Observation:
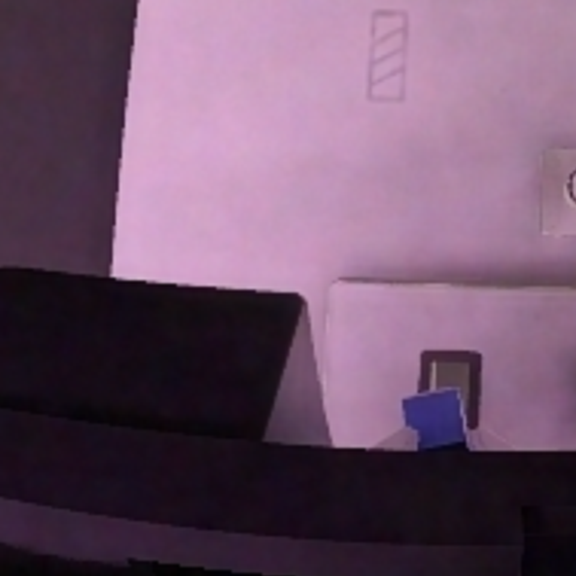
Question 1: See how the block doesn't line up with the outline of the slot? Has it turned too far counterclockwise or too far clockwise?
counterclockwise

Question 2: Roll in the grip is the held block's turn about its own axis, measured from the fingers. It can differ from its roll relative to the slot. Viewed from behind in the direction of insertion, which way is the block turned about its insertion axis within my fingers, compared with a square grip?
Anticlockwise

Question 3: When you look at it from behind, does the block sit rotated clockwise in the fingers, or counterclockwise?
counterclockwise

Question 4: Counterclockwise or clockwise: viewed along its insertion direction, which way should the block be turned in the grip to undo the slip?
It should be turned clockwise in the grip.

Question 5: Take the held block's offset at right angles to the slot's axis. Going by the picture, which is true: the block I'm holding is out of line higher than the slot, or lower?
lower

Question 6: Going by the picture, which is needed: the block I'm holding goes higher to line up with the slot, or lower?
higher
